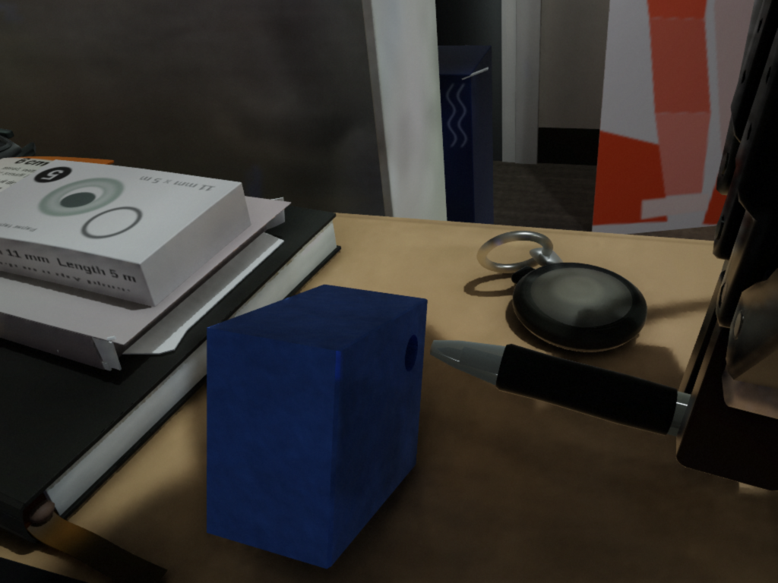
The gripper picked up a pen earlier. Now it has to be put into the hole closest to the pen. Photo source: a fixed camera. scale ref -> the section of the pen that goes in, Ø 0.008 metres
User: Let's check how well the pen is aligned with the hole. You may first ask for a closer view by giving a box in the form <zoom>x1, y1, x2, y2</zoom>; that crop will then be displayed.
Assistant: <zoom>380, 270, 550, 440</zoom>
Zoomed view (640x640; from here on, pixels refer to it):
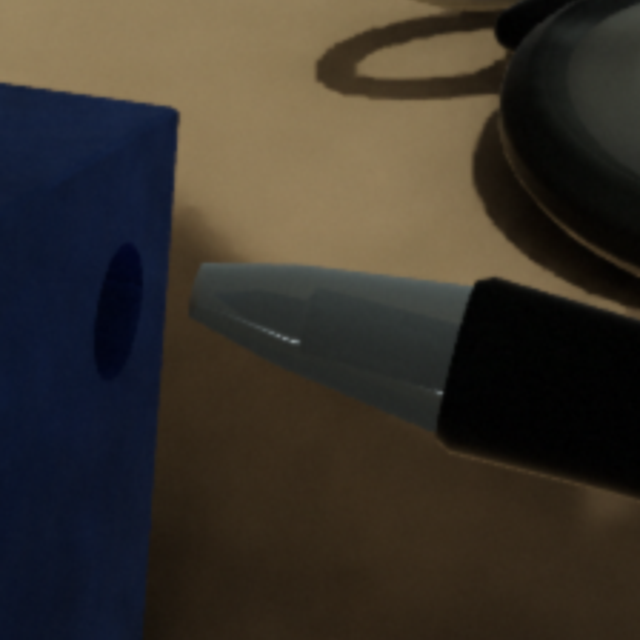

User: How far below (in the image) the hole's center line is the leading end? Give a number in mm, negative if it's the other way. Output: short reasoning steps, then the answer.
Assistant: Leading end at [196, 289], hole at [118, 312]
Gap along the axis ≈ 2.5 mm
Pushed straight in, it lands at [159, 283]
Its miss has a component of 34.8 px up in the image
Scale that way ≈ 15.88 px/mm
Offset = 34.8 / 15.88 = 2.2 mm
Answer: -2.2

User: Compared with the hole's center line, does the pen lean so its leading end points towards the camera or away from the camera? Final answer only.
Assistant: Towards

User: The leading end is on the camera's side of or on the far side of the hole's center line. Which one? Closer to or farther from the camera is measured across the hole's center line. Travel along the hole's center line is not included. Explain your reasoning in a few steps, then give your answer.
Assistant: Leading end at [196, 289], hole at [118, 312]
Gap along the axis ≈ 2.5 mm
Pushed straight in, it lands at [159, 283]
Its miss has a component of 35.6 px away from the camera
Scale that way ≈ 4.77 px/mm
Offset = 35.6 / 4.77 = 7.5 mm
Answer: Far side

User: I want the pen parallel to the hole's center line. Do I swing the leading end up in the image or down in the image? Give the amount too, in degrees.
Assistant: Down, 5°
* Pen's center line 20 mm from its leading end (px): [503, 372]
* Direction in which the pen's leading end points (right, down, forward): [-0.94, -0.24, 0.24]
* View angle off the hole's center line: 72°
